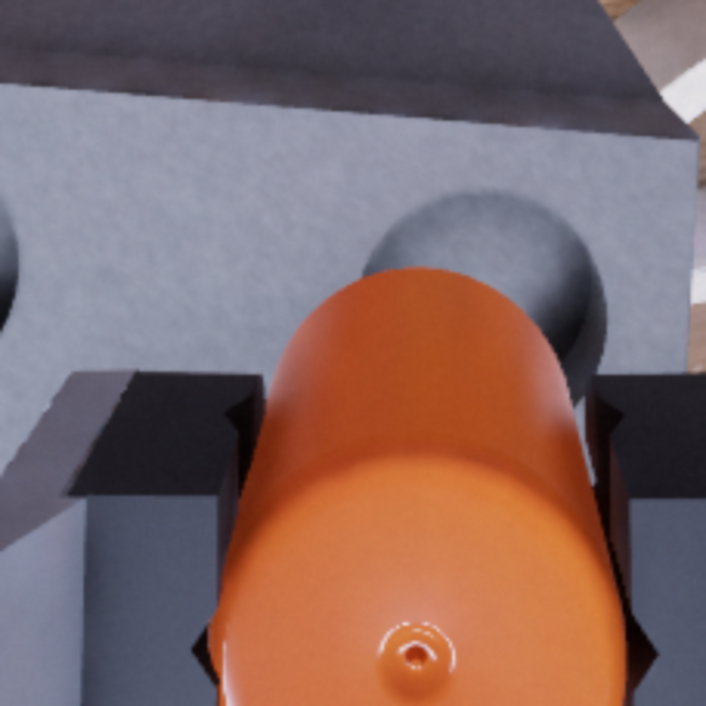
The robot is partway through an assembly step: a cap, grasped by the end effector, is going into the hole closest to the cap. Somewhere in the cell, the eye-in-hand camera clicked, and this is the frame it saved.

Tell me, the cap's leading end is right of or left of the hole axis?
left

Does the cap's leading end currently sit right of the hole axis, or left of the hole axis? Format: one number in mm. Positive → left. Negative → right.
7.3

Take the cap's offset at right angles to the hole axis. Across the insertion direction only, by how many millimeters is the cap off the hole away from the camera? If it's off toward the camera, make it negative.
-8.1 mm

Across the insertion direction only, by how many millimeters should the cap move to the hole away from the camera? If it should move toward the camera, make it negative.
+8.1 mm

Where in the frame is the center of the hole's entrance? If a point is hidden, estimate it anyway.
x=481, y=317

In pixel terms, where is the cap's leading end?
x=418, y=424

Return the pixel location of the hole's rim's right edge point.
x=606, y=305

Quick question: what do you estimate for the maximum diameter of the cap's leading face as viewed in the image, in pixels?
319 px

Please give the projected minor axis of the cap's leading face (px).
304 px

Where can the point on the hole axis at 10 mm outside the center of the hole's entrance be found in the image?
x=488, y=361

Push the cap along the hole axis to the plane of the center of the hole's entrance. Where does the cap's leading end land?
x=415, y=255

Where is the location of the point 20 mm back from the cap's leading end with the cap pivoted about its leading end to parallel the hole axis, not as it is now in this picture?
x=422, y=606

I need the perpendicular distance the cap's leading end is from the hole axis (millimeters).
10.9 mm
